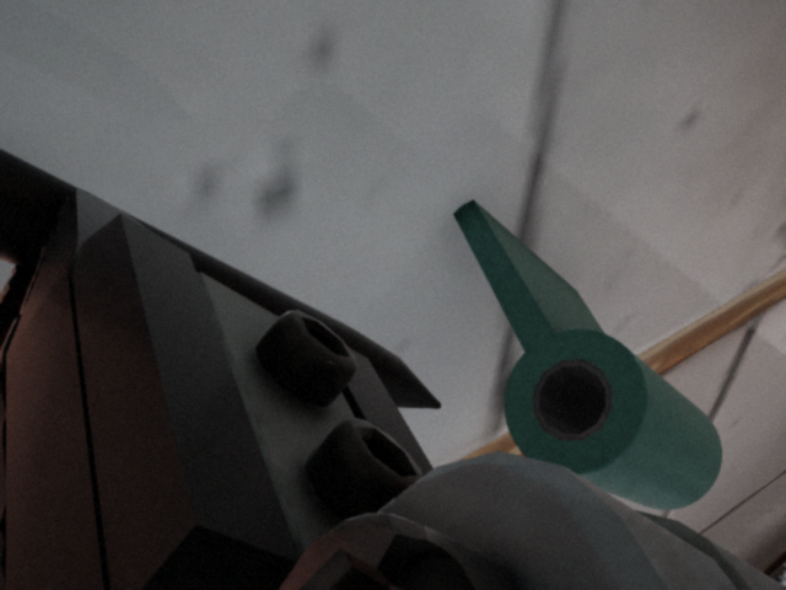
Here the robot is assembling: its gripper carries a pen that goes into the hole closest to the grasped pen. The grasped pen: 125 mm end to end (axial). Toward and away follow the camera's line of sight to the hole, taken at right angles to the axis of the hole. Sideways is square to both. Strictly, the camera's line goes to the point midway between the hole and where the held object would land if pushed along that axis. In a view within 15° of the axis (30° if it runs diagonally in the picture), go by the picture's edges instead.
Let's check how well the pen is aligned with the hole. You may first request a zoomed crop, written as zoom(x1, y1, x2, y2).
zoom(360, 220, 730, 590)
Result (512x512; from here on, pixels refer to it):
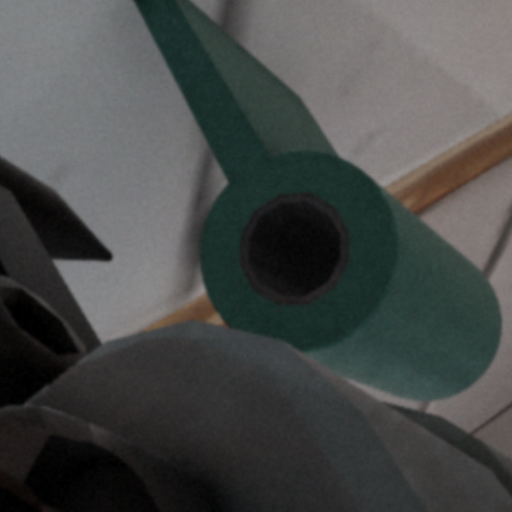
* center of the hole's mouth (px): [293, 248]
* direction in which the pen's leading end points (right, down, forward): [0.60, 0.35, 0.72]
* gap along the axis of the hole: 29.4 mm
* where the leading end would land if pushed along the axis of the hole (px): [216, 301]
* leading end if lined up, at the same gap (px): [197, 193]

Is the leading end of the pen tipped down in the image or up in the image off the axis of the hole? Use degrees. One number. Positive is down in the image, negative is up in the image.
1

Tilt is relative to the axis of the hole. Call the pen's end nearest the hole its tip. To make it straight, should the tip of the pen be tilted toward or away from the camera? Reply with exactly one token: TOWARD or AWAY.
AWAY

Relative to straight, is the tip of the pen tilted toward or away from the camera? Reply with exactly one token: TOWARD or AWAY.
TOWARD

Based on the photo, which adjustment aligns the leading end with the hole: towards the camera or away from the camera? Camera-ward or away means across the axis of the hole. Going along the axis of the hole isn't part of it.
towards

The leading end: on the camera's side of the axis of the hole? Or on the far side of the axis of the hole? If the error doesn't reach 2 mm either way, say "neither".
far side

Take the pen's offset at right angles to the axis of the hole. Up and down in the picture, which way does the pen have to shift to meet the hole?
Up

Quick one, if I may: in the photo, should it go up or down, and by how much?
Up, 10.1 mm
